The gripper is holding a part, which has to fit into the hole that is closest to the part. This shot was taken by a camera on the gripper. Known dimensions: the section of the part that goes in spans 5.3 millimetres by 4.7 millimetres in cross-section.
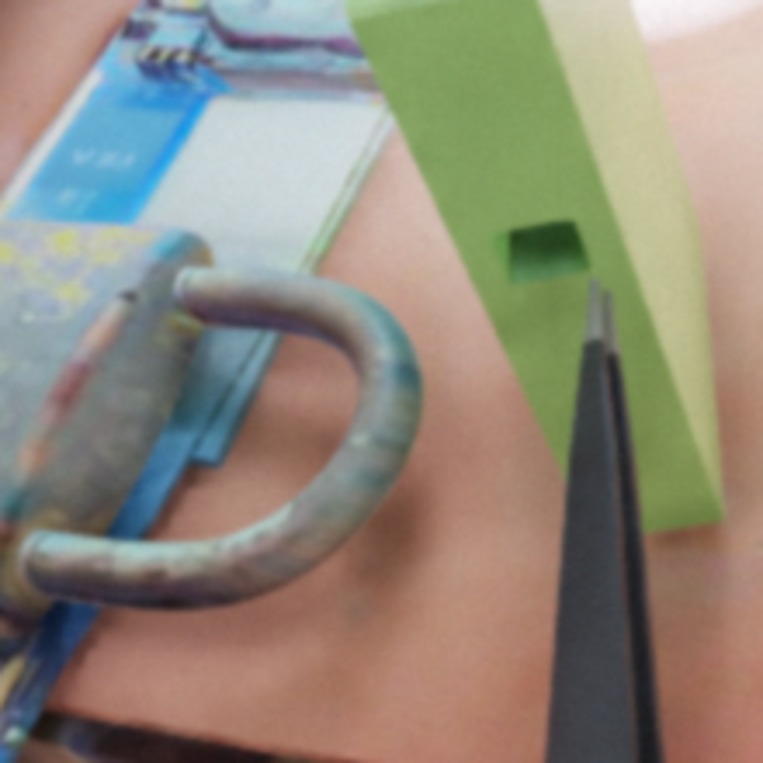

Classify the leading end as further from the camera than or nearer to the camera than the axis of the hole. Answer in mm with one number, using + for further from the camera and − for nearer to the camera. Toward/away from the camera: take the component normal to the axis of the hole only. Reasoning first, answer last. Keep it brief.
Leading end at (601, 285), hole at (541, 252)
Gap along the axis ≈ 1.4 mm
Pushed straight in, it lands at (600, 273)
Its miss has a component of 21.9 px further from the camera
Scale that way ≈ 8.04 px/mm
Offset = 21.9 / 8.04 = 2.7 mm
Answer: 2.7
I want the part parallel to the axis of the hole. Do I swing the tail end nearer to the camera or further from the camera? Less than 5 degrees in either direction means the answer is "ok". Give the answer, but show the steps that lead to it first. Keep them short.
If it were straight, the part would be seen about 49° from end-on
It's seen about 50° from end-on
Its tail end leans 50 - 49 = 1° further from the camera, so its leading end points nearer to the camera
Answer: ok
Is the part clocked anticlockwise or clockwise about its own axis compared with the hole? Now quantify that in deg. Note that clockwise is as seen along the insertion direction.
anticlockwise, 19 degrees
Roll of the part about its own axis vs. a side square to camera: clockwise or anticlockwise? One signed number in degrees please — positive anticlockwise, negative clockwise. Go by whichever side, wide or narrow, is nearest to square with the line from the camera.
33
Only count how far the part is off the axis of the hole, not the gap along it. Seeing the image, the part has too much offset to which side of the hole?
The right
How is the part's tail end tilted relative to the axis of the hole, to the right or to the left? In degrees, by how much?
left, 1 degree
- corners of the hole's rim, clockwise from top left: (487, 234), (573, 218), (593, 270), (510, 286)
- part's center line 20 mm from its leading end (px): (602, 485)
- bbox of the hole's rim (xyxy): [487, 218, 593, 286]
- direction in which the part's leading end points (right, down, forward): [-0.01, -0.81, 0.59]
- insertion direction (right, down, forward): [-0.04, -0.79, 0.61]
